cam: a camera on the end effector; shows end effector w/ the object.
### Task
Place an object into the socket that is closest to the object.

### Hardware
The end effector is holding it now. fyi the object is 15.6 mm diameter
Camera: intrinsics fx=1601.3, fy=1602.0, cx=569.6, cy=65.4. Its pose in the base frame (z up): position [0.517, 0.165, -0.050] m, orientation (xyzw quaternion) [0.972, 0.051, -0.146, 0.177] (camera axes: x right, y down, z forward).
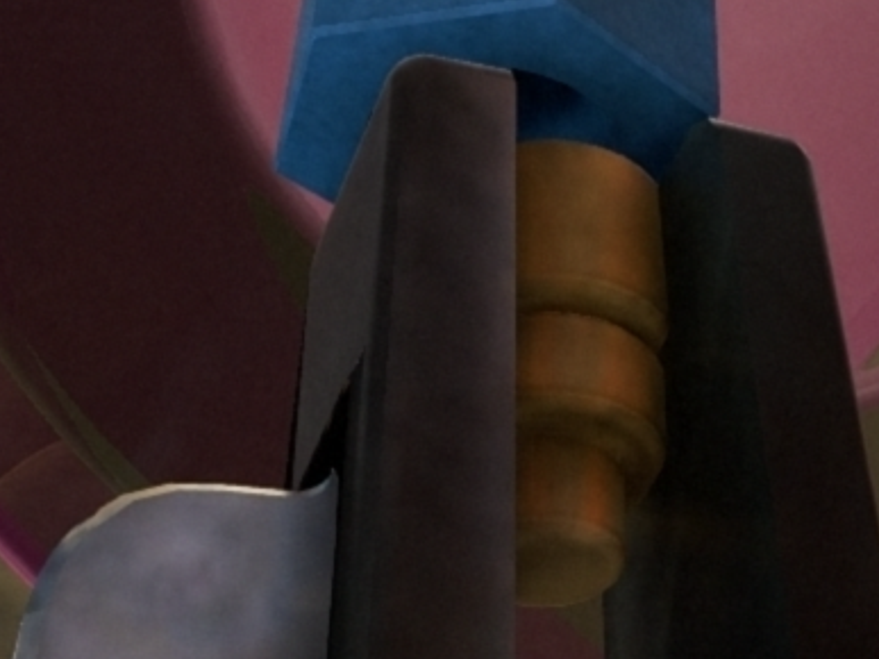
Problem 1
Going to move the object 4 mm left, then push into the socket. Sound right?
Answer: Not yet. Swing the object's tail end 7.9 degrees to the far side, pivoting on its leading end. Then make that move, and push it straight in.
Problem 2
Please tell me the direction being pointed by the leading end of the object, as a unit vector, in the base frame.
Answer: [-0.30, 0.38, -0.88]
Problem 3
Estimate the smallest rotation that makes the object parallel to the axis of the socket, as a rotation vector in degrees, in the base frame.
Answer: [7, -1, -3]
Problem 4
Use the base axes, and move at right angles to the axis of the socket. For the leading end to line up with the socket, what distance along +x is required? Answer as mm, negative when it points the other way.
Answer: -4
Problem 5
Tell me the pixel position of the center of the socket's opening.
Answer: (490, 147)
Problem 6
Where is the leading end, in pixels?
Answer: (547, 220)
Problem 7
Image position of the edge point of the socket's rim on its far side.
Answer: (488, 218)
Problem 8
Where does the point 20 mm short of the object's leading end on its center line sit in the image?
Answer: (546, 501)
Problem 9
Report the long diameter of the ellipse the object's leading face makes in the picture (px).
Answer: 244 px
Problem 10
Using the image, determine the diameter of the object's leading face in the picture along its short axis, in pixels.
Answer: 164 px
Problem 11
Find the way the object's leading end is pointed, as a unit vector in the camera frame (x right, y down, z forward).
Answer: [-0.01, -0.68, 0.73]
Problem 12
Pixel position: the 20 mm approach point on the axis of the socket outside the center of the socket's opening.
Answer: (470, 430)
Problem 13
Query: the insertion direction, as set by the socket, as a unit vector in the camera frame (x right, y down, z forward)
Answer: [0.02, -0.78, 0.63]
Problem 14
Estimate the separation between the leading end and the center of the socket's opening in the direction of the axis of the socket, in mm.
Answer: 5 mm
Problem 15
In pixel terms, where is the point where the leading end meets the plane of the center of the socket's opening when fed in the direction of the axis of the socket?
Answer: (550, 149)
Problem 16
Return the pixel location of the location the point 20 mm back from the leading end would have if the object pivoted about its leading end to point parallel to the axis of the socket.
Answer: (535, 525)
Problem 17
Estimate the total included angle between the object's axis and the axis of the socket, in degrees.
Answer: 8.0 degrees
